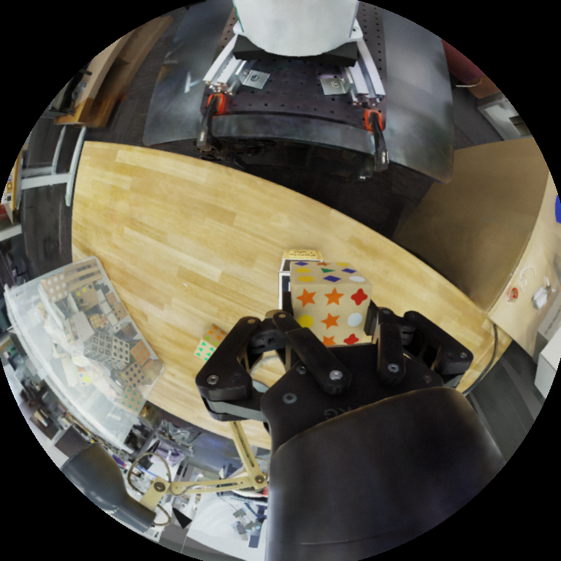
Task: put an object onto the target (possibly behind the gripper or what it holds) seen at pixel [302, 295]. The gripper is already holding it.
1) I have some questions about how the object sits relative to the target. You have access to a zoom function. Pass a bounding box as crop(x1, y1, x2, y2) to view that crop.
crop(240, 200, 400, 360)
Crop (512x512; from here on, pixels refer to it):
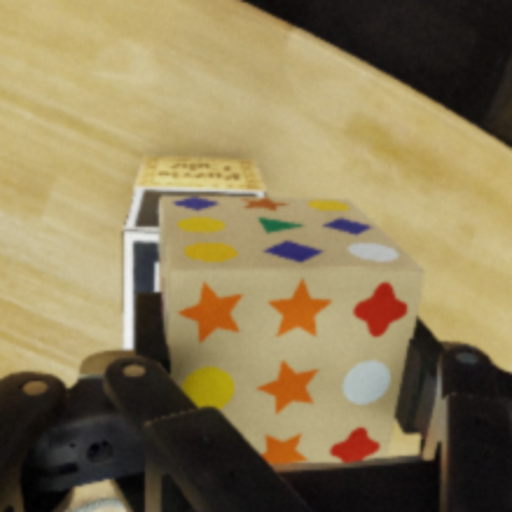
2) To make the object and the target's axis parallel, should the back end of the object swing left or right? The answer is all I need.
Left
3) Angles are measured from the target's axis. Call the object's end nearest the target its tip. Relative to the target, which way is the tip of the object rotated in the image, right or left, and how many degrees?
Left, 4 degrees
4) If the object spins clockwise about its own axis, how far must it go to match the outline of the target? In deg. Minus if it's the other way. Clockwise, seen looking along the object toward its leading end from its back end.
0
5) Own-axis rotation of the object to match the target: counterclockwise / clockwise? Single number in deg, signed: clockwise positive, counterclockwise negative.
0
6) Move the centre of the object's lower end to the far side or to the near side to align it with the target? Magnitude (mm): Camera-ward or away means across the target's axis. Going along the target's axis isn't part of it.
Far side, 20.1 mm
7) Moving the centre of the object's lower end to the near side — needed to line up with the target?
No
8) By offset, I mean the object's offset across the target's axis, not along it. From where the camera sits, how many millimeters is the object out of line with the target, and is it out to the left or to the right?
18.1 mm, to the right
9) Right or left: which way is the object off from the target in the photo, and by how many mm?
Right, 18.1 mm
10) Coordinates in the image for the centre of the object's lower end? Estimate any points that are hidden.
(251, 287)
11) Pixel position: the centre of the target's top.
(198, 304)
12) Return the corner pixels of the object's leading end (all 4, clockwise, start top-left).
(160, 194), (351, 198), (329, 367), (156, 368)
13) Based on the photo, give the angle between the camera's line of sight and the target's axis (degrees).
26°
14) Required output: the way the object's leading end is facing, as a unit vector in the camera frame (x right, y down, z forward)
[0.02, -0.35, 0.94]
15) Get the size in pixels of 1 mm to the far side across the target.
2.5
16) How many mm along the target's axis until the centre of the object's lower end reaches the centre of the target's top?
32.1 mm
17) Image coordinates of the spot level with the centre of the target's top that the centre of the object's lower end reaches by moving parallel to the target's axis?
(244, 248)
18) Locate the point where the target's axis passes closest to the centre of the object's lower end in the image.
(198, 349)
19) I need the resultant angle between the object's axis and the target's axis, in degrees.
4°
